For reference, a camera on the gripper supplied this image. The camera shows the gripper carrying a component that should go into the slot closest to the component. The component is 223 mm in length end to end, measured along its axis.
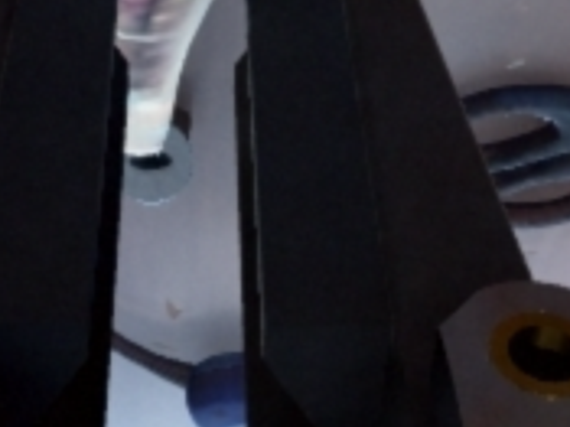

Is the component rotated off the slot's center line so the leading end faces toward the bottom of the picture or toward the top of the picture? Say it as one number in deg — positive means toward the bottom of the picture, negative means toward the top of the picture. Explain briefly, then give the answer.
Leading end at (142, 147)
50 mm back along its center line: (147, 123)
If it were straight, that would be at (143, 140)
The difference has a component of 16.3 px toward the top of the picture
At about 5.06 px/mm, that's 16.3 / 5.06 = 3.2 mm
Its rear end leans asin(3.2 / 50) = 4° that way, so its leading end points toward the bottom of the picture
Answer: 4
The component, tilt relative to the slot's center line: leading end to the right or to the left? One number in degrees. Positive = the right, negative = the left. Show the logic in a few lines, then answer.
Leading end at (142, 147)
50 mm back along its center line: (147, 123)
If it were straight, that would be at (143, 140)
The difference has a component of 4.2 px to the right
At about 5.07 px/mm, that's 4.2 / 5.07 = 0.8 mm
Its rear end leans asin(0.8 / 50) = 1° that way, so its leading end points to the left
Answer: -1
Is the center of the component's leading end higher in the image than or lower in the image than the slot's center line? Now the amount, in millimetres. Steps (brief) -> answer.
Leading end at (142, 147), slot at (150, 160)
Gap along the axis ≈ 16.2 mm
Pushed straight in, it lands at (142, 149)
Its miss has a component of 11.4 px toward the top of the picture
Scale that way ≈ 4.03 px/mm
Offset = 11.4 / 4.03 = 2.8 mm
Answer: 2.8 mm higher
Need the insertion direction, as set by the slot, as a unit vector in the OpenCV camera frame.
[-0.09, 0.00, 1.00]
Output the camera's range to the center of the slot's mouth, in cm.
32.6 cm
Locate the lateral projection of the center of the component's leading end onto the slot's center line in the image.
(151, 159)
